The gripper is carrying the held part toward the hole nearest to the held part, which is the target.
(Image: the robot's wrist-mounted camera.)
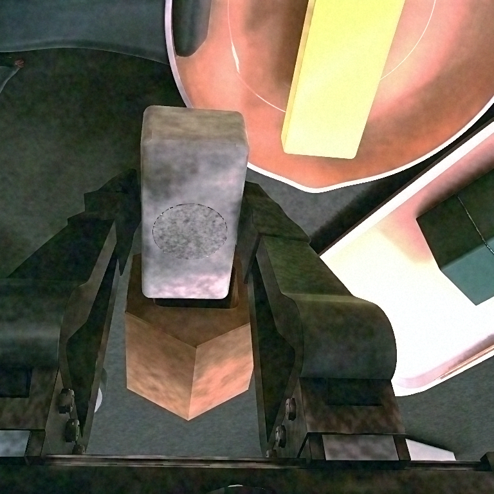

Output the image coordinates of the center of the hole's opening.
(196, 284)
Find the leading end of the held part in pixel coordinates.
(185, 279)
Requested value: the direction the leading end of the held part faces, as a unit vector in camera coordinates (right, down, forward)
[-0.12, 0.73, 0.67]
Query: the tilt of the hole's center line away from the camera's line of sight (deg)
43
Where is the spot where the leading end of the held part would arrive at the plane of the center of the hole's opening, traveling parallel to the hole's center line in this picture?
(184, 287)
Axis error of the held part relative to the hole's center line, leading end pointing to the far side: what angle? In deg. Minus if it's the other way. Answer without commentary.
0
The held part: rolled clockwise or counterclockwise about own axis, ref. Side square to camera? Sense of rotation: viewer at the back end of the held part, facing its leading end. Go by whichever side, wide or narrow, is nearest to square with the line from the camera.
counterclockwise
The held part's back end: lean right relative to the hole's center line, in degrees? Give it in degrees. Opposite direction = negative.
-1
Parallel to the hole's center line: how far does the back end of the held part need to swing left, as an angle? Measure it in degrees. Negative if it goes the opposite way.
-1
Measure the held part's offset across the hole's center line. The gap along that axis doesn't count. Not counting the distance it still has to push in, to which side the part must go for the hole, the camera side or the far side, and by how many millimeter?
To the far side, 2 mm.
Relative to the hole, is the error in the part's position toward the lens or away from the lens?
Toward the lens
